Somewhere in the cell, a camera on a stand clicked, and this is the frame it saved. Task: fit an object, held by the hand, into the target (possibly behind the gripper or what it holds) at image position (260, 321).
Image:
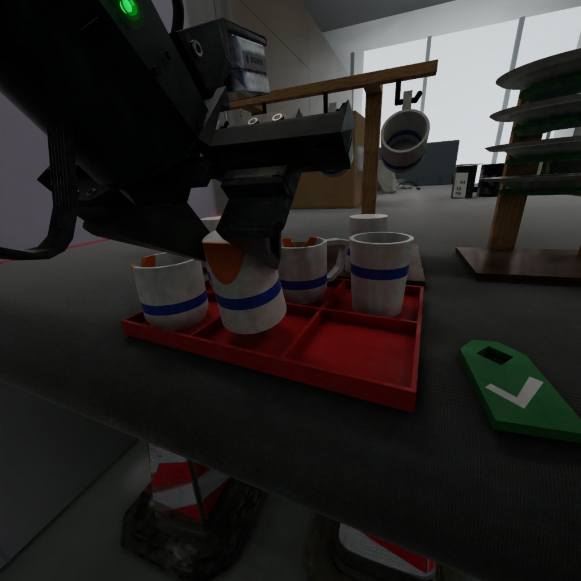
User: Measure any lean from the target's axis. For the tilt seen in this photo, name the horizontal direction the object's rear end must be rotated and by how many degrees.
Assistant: Right, 6°
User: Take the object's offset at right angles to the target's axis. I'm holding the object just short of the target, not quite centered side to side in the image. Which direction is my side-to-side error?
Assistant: Leftward.
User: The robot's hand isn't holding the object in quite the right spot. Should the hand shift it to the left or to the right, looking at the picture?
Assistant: It should shift it to the right.
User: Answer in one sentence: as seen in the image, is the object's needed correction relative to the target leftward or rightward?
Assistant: Its needed correction is rightward.
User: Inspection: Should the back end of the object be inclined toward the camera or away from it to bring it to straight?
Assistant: The back end should be inclined 10° away from the camera.
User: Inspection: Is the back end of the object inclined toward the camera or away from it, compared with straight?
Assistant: The back end is inclined 10° toward the camera.
